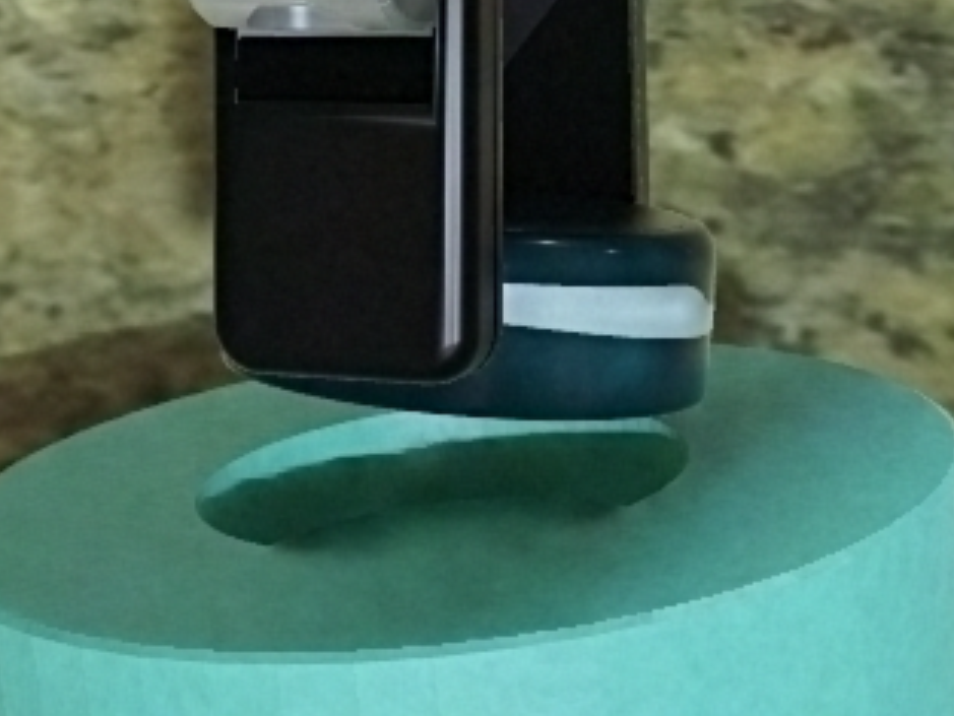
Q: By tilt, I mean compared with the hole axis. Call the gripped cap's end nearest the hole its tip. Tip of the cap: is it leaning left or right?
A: Left.
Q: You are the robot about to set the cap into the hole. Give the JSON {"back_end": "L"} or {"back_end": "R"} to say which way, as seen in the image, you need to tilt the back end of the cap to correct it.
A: {"back_end": "L"}
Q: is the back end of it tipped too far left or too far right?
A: right
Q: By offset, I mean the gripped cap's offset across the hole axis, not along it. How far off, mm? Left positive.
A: -3 mm
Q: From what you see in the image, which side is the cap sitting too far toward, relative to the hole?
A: The right
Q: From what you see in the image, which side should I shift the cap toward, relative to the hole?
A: The left
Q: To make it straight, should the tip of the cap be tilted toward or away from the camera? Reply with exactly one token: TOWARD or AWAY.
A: AWAY
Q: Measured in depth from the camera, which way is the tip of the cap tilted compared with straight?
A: Toward the camera
